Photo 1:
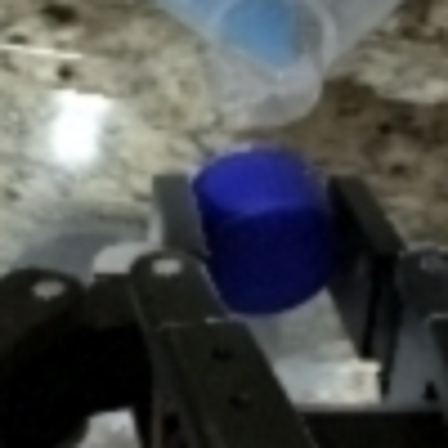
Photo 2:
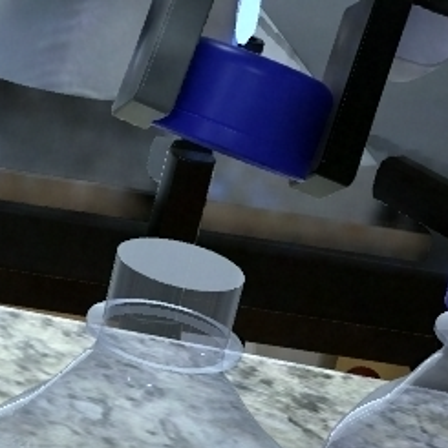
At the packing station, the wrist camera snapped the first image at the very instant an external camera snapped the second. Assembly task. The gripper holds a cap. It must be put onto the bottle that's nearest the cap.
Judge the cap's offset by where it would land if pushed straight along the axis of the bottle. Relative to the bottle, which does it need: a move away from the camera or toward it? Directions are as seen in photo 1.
toward

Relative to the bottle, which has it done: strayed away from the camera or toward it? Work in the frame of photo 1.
away

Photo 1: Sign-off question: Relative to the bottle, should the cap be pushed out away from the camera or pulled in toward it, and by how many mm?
In toward the camera, 9.2 mm

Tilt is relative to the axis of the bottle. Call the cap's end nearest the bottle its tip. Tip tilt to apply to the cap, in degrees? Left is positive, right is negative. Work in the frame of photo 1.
-11.1°

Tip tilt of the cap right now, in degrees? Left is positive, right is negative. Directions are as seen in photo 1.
+11.1°

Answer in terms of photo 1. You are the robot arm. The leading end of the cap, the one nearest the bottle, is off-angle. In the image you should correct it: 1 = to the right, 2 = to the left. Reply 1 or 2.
1

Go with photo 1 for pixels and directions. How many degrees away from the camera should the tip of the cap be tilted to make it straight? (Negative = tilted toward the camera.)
-17.0°

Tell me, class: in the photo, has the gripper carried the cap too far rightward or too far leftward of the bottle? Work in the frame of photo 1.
It has carried it too far rightward.
